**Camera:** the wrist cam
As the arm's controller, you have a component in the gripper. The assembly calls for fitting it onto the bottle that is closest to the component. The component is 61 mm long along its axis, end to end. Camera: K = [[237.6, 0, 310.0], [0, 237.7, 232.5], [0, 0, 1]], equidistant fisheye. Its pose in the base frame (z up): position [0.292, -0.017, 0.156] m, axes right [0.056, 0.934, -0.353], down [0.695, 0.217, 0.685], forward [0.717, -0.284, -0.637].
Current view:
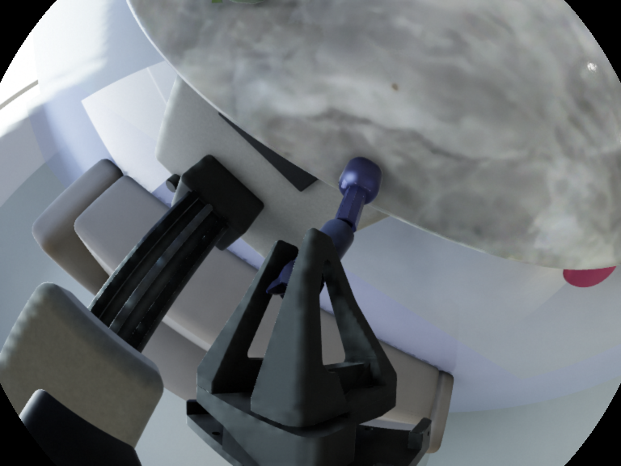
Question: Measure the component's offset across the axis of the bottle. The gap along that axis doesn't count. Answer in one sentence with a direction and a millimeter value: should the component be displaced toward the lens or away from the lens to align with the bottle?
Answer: It should be displaced 2.4 mm away from the lens.
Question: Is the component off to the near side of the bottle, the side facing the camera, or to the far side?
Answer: near
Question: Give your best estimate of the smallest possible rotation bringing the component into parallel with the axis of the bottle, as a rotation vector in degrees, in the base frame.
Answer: [-7, 12, 0]
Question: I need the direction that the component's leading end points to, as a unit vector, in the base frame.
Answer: [0.21, 0.12, -0.97]
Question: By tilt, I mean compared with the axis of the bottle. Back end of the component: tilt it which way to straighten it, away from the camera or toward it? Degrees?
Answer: Away from the camera, 11°
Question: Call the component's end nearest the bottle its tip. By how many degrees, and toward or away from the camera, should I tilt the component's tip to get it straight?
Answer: 11 degrees, toward the camera.
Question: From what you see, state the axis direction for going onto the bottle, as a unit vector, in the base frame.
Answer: [0.00, 0.00, -1.00]
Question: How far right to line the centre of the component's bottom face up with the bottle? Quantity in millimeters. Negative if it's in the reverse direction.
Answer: +1.8
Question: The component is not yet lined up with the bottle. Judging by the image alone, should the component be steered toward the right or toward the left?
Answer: Toward the right
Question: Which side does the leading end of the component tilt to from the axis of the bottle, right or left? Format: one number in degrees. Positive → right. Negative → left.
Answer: +9
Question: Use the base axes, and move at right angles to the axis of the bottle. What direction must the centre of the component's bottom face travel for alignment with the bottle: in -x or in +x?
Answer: +x
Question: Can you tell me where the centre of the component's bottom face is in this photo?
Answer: (338,233)
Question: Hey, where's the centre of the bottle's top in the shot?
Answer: (344,226)
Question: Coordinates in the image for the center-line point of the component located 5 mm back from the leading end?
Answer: (335,238)
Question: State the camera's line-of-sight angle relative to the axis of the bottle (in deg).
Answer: 46°
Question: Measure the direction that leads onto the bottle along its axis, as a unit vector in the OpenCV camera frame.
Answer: [0.35, -0.69, 0.64]
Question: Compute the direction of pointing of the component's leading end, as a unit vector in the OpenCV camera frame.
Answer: [0.47, -0.49, 0.74]
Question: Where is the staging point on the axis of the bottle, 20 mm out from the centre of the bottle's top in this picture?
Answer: (335,249)
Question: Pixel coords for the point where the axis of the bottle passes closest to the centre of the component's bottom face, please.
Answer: (340,237)
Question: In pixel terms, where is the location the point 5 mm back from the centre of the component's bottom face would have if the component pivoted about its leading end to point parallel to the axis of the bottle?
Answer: (335,239)
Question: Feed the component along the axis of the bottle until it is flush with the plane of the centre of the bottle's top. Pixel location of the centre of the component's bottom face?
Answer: (342,223)
